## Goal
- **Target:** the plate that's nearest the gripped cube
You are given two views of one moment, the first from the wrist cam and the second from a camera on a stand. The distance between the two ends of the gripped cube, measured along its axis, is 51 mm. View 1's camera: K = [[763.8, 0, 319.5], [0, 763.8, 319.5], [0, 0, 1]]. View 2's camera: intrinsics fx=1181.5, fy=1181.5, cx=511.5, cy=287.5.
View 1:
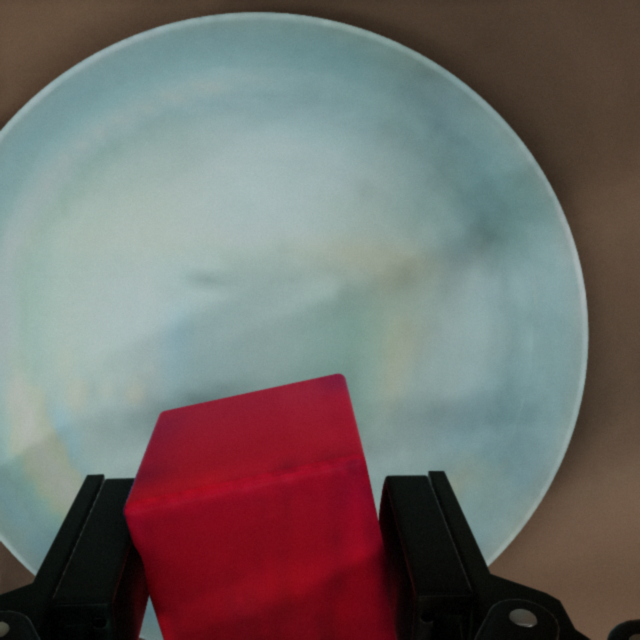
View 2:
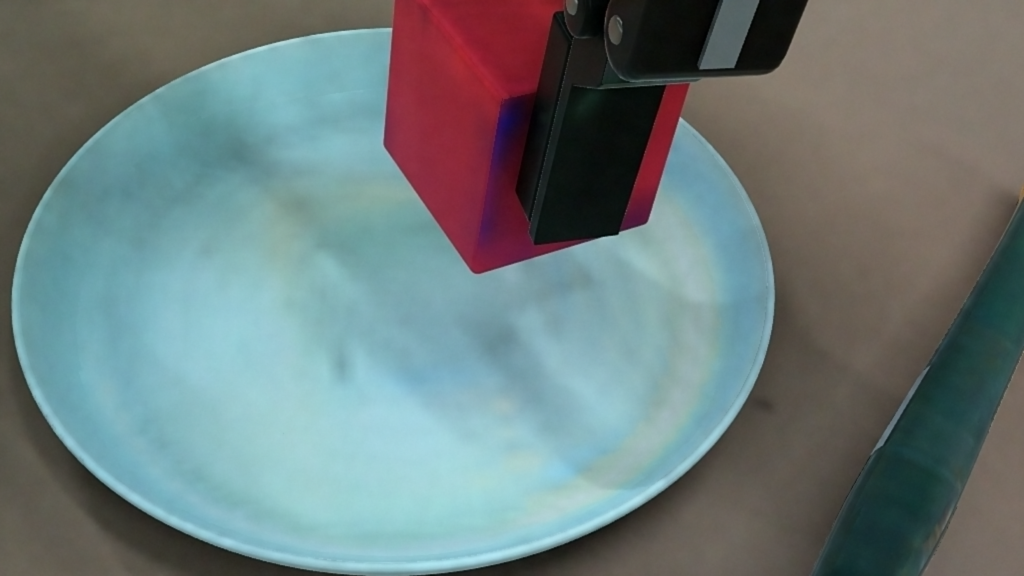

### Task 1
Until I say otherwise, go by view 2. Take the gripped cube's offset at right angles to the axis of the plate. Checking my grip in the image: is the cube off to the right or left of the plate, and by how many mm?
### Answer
Right, 27 mm
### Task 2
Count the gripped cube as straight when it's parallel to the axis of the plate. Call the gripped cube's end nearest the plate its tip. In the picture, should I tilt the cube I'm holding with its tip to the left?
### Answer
No
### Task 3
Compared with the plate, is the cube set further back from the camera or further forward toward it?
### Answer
Further back
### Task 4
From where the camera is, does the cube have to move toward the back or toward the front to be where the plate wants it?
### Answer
front
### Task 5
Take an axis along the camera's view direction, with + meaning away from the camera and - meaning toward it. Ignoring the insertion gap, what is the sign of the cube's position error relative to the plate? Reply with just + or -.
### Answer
+
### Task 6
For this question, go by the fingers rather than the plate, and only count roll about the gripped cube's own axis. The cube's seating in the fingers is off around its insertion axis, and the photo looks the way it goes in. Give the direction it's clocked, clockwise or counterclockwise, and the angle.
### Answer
counterclockwise, 13°
